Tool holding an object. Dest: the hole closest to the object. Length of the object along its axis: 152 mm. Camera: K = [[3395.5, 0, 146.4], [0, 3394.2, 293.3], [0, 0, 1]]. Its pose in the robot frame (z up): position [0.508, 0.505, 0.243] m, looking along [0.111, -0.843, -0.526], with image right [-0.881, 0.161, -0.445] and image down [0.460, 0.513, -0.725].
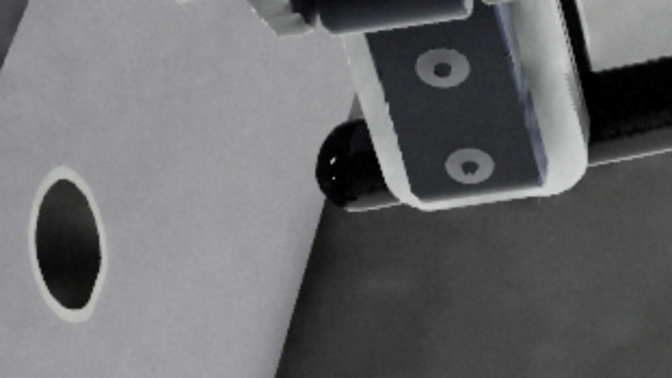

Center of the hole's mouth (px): (68, 244)
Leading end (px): (317, 172)
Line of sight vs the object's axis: 76.5°
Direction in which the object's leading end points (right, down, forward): [-0.94, 0.18, 0.29]
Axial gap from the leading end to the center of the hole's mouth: 31.8 mm
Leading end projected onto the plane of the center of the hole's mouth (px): (77, 231)
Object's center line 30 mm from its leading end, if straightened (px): (560, 112)
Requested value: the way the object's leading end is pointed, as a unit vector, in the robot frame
[0.94, -0.30, 0.14]
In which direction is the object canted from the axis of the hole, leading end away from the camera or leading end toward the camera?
Toward
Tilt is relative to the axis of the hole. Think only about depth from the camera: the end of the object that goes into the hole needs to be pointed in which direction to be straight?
Away from the camera
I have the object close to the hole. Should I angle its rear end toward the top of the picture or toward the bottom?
Top
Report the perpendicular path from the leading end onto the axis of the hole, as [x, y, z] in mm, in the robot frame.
[1.3, 2.9, 0.7]
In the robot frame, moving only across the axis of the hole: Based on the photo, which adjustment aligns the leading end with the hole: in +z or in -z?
+z
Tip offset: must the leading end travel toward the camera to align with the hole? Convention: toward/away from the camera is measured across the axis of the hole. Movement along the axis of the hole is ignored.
Yes
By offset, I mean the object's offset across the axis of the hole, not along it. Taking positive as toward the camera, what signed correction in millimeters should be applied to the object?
+3.0 mm
